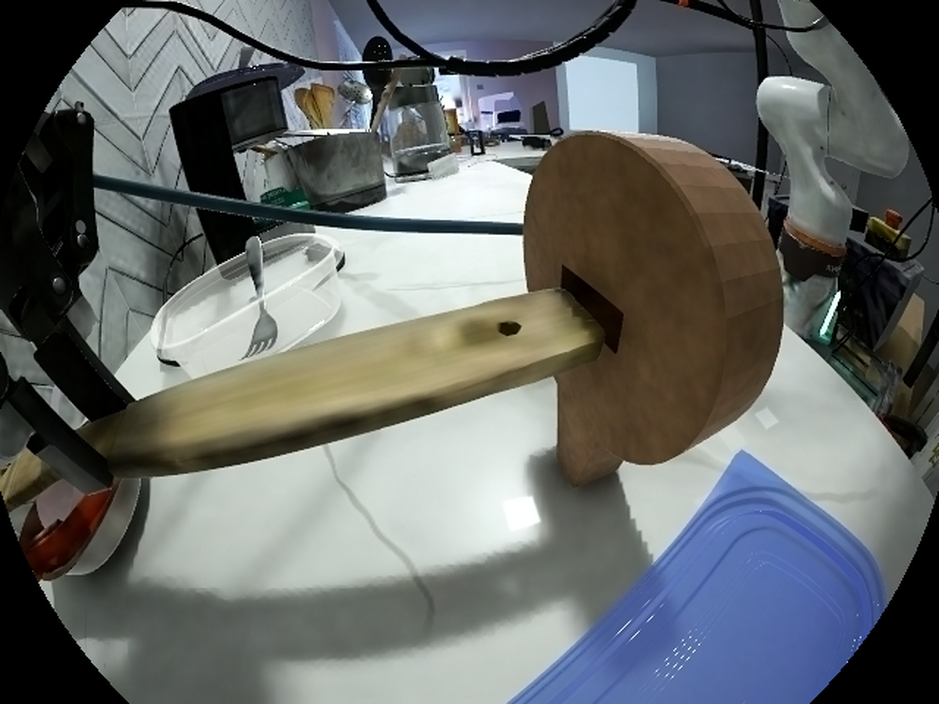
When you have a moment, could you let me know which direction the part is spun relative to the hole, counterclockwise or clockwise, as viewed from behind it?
Clockwise
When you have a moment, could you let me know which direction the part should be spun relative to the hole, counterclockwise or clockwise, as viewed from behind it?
Counterclockwise
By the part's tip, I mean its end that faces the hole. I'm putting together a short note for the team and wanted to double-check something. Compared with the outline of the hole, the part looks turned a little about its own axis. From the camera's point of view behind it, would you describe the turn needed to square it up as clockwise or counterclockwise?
Counterclockwise
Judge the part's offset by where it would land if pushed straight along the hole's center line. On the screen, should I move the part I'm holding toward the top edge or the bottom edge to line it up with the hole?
top
